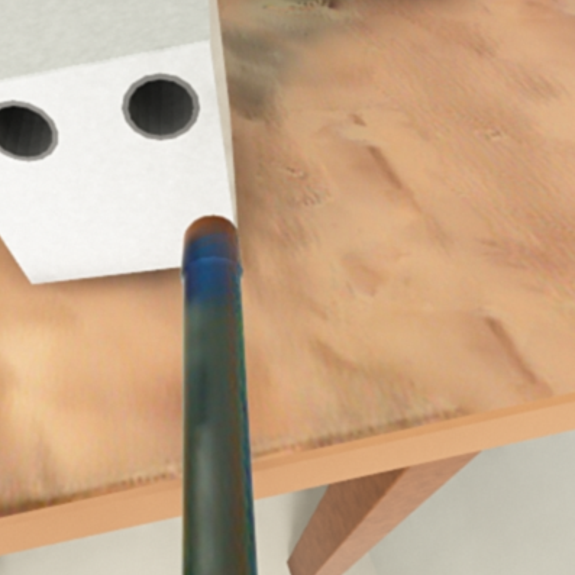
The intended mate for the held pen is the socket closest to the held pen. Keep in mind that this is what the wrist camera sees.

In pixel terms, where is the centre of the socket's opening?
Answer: (160, 108)
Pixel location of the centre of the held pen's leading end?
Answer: (211, 228)
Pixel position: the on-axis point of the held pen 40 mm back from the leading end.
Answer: (218, 495)
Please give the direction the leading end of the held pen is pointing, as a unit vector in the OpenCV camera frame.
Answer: [0.02, -0.87, 0.49]
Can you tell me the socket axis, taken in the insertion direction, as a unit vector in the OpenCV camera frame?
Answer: [0.02, -0.87, 0.49]
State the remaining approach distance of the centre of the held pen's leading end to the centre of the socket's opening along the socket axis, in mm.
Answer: 31.4 mm
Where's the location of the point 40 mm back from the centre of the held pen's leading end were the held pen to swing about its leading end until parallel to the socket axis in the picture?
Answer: (220, 494)
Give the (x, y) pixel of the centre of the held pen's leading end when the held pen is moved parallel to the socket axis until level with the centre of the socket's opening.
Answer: (206, 92)
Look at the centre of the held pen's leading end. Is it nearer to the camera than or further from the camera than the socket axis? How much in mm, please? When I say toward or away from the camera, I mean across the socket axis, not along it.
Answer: nearer, 3.1 mm
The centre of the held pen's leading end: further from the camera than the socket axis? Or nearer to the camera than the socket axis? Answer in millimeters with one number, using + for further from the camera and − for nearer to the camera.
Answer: -3.1
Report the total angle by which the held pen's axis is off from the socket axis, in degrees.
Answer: 0°
